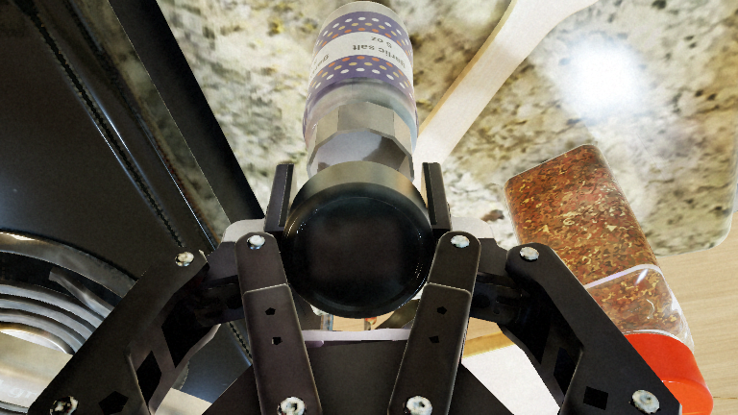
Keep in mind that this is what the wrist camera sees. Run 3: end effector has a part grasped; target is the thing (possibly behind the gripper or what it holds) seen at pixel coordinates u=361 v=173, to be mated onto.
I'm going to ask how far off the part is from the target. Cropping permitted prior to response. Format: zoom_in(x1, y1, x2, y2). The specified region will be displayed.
zoom_in(240, 30, 550, 340)
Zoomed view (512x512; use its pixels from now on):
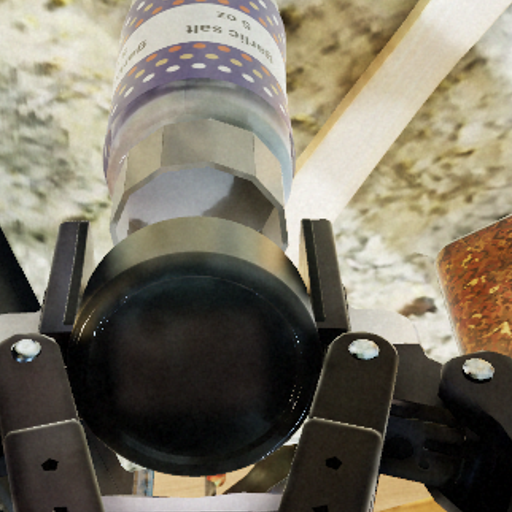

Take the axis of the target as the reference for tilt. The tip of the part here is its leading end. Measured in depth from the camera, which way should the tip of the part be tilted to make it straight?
Toward the camera

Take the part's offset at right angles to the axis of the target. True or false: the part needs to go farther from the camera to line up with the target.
True

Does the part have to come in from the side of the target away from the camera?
No
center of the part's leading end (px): [198, 322]
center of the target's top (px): [199, 236]
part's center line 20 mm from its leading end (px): [196, 370]
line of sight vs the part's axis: 25 degrees
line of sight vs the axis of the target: 37 degrees
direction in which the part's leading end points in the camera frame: [0.00, -0.40, 0.92]
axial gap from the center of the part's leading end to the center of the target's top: 30.7 mm
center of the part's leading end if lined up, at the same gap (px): [197, 331]
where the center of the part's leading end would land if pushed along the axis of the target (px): [200, 228]
